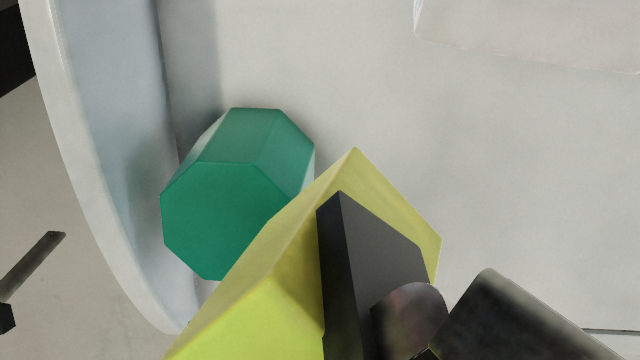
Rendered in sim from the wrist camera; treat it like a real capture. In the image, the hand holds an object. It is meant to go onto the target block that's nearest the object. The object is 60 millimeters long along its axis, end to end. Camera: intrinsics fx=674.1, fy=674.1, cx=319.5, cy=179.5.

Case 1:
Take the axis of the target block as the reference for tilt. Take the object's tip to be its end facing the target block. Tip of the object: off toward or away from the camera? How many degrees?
Away, 4°
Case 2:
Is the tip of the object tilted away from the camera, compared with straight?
Yes
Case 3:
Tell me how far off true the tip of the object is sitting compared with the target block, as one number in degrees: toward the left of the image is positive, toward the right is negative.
-9°
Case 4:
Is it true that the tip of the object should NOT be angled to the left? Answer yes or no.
no
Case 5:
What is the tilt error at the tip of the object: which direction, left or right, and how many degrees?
Right, 9°
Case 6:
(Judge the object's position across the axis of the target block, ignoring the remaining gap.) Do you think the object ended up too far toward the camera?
Yes
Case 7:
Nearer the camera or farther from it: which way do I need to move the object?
Farther from it.
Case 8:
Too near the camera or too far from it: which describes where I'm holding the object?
Too near the camera.
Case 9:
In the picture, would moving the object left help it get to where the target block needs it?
Yes
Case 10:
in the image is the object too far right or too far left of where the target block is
too far right
